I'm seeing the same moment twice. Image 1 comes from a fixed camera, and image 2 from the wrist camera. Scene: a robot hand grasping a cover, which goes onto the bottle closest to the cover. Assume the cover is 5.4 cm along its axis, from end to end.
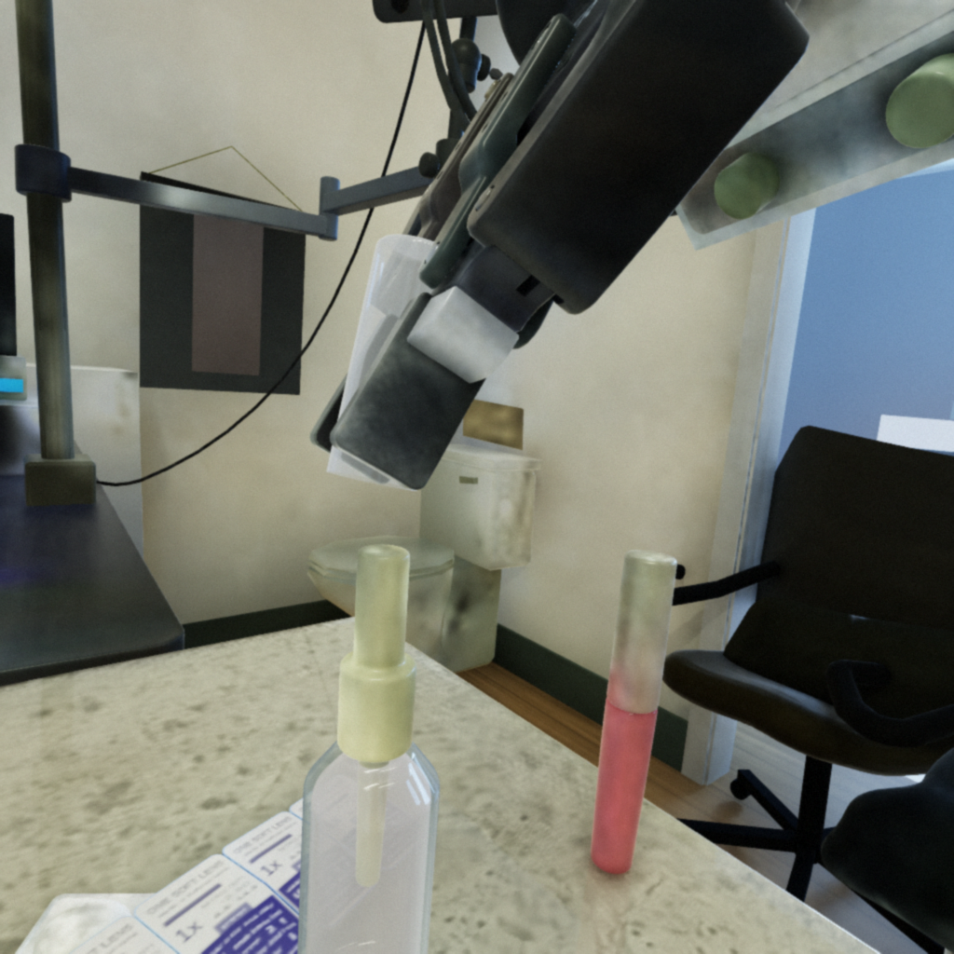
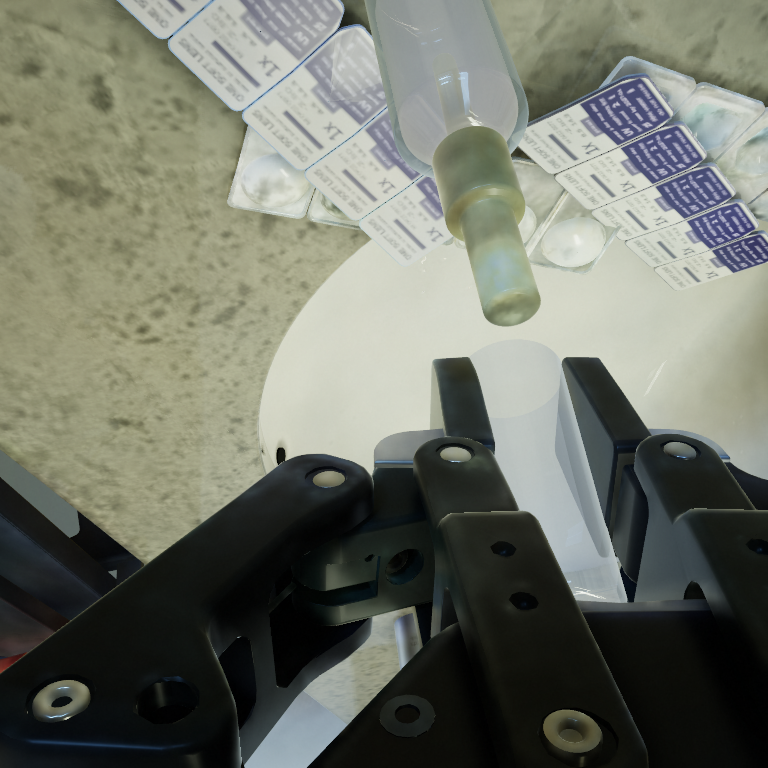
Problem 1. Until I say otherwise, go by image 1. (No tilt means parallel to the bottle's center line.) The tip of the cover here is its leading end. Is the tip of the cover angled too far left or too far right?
Too far left
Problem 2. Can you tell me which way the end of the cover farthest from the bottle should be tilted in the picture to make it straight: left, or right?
Left
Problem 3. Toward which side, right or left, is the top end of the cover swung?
right
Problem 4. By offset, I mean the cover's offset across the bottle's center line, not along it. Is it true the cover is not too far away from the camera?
No
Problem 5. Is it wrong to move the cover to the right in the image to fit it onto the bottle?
No
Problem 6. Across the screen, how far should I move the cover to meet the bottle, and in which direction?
4 mm to the right
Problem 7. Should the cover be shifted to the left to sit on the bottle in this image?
No
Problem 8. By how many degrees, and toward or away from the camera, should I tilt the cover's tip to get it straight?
7 degrees, away from the camera.
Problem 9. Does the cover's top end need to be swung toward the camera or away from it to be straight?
The top end needs to be swung toward the camera.
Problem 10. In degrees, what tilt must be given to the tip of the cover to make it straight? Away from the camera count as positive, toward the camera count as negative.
+7°
